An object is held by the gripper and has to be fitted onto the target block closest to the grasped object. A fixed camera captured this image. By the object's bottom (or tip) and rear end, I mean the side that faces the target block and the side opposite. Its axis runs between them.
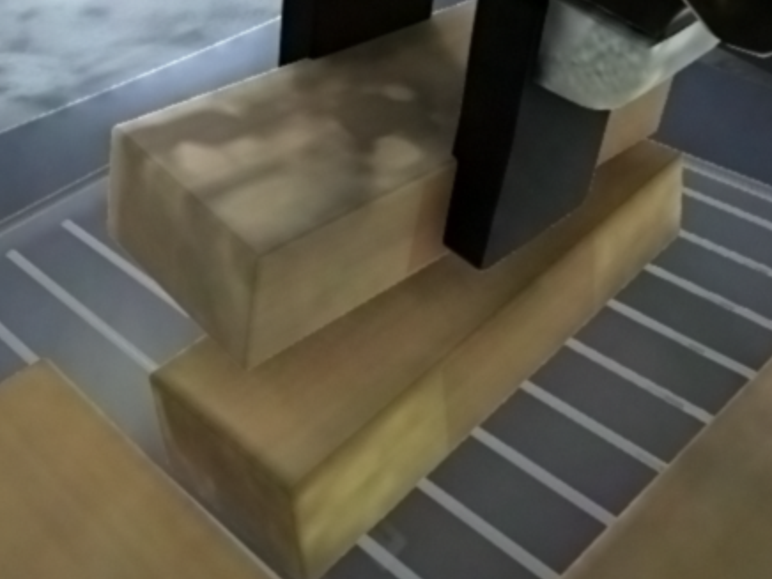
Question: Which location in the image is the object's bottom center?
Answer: (417, 176)
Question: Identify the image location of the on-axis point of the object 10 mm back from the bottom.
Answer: (430, 111)
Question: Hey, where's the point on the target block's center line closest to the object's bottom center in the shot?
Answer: (441, 190)
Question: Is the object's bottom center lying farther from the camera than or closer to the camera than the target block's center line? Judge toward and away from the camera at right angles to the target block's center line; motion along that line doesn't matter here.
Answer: Farther
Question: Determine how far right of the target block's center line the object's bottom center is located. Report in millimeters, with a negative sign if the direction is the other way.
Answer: -2.9
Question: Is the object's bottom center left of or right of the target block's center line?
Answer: Left
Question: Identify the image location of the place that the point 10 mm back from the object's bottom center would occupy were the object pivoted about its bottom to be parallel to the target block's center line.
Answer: (411, 109)
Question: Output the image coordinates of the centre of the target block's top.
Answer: (445, 249)
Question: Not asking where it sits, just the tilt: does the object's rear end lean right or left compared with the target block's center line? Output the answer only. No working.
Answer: Right
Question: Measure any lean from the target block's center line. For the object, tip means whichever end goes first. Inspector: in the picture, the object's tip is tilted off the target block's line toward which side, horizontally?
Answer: Left
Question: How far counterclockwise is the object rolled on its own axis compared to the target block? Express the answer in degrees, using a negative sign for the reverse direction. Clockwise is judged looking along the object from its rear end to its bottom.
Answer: -1.4
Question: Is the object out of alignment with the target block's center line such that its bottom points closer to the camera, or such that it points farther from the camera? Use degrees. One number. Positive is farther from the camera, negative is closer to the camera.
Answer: 2.1
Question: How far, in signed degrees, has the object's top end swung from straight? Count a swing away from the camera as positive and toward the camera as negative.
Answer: -2.1°
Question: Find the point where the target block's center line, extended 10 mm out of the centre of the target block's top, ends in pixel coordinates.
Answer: (441, 185)
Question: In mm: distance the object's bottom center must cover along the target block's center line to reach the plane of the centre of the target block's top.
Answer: 9.3 mm
